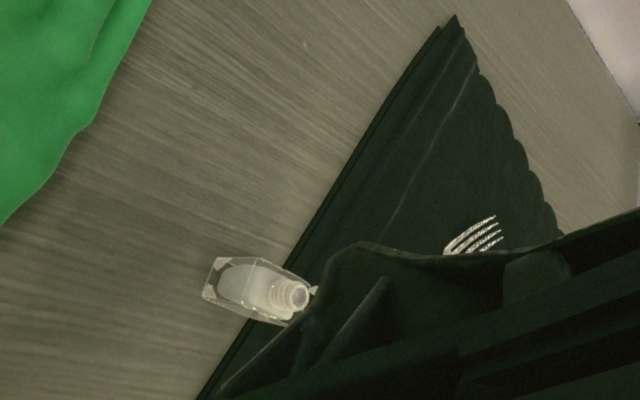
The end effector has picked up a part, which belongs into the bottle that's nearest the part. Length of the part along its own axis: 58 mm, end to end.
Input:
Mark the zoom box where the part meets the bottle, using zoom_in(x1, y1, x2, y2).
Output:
zoom_in(250, 240, 350, 340)
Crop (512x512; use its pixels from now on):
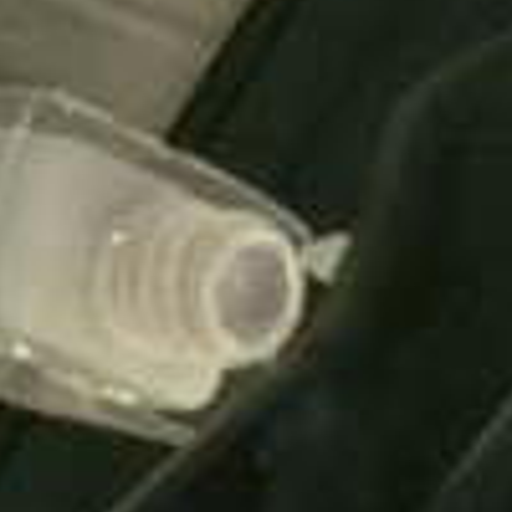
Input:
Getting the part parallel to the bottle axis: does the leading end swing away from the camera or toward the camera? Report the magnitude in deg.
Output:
Can't tell exactly from this view: somewhere between 26 deg toward and 7 deg away. I'd look again from closer, or from another side.
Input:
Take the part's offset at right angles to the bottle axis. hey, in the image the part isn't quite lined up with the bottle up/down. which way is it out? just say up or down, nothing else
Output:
up
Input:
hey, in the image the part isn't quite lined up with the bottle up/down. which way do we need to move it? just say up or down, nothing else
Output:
down
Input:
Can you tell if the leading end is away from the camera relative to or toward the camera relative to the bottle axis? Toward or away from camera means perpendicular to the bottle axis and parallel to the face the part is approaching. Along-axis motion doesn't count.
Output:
Away
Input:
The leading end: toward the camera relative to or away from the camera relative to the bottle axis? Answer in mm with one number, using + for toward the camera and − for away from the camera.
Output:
-4.0
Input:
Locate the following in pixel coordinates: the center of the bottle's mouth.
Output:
(255, 292)
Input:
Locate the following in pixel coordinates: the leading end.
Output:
(313, 256)
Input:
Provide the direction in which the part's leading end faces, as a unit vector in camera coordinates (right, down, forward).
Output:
[-0.55, 0.09, 0.83]
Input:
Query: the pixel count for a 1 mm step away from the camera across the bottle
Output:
10.0
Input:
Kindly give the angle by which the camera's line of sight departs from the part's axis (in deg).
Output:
32 deg
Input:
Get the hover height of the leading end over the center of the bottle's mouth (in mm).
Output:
1.5 mm
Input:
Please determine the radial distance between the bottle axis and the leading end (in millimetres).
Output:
5.1 mm
